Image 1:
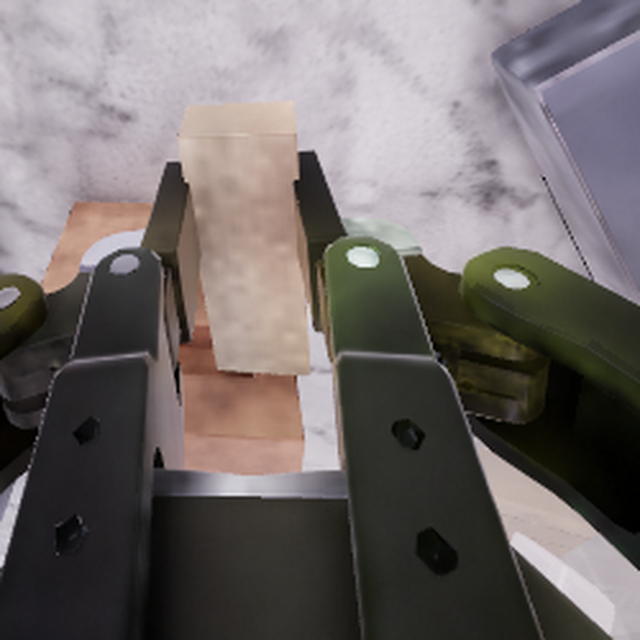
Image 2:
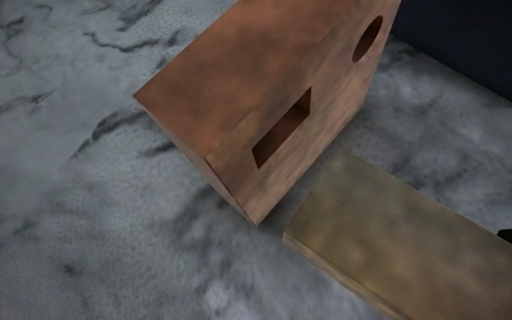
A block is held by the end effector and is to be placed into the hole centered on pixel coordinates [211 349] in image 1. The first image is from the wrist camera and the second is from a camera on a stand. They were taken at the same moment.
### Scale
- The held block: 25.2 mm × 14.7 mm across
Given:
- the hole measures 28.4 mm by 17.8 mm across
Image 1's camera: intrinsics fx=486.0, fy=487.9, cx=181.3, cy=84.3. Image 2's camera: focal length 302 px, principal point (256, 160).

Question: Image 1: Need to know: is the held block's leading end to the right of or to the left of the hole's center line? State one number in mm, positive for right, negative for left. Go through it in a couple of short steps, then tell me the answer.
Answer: Leading end at (263, 349), hole at (211, 349)
Gap along the axis ≈ 22.7 mm
Pushed straight in, it lands at (260, 397)
Its miss has a component of 50.2 px right
Scale that way ≈ 3.14 px/mm
Offset = 50.2 / 3.14 = 16.0 mm
Answer: +16.0

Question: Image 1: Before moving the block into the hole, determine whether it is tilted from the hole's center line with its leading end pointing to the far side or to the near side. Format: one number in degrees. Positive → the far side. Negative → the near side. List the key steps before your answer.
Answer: Leading end at (263, 349)
50 mm back along its center line: (247, 209)
If it were straight, that would be at (272, 213)
The difference has a component of 4.7 px to the far side
At about 2.86 px/mm, that's 4.7 / 2.86 = 1.6 mm
Its back end leans asin(1.6 / 50) = 2° that way, so its leading end points to the near side
Answer: -2

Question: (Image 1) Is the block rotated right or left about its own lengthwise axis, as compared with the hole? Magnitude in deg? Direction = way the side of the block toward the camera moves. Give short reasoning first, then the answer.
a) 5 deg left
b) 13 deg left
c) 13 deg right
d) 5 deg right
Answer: Across its leading end, its midline runs from (219, 346) to (309, 352)
Matched to the hole, that would run from (219, 350) to (308, 348)
So it's rolled about 5° left
Answer: a

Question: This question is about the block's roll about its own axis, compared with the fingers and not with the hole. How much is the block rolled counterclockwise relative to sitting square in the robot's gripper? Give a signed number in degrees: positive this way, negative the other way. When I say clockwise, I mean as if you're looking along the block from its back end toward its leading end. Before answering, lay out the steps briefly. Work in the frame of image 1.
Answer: Across its leading end, its midline runs from (219, 346) to (309, 352)
Square in the fingers, that would run from (219, 350) to (308, 348)
So it's rolled about 5° clockwise
Answer: -5

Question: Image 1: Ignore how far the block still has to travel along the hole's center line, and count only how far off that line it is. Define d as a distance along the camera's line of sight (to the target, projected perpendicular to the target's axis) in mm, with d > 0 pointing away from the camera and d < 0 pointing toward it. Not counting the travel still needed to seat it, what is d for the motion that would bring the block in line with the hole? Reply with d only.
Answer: 14.1

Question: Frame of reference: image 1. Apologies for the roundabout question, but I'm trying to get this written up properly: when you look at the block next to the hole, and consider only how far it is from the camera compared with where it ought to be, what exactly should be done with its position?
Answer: Move it farther from the camera
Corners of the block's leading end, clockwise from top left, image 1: (222, 324), (307, 329), (311, 377), (217, 370)
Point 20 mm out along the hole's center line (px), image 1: (211, 308)
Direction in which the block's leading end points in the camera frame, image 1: [0.15, 0.90, 0.41]
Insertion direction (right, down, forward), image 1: [0.04, 0.89, 0.45]
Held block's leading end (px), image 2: (310, 195)
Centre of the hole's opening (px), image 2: (283, 129)
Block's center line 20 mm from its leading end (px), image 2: (383, 242)
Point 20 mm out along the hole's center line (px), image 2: (332, 165)
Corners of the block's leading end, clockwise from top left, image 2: (341, 145), (330, 169), (281, 242), (283, 230)
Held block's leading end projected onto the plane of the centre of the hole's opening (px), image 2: (245, 144)
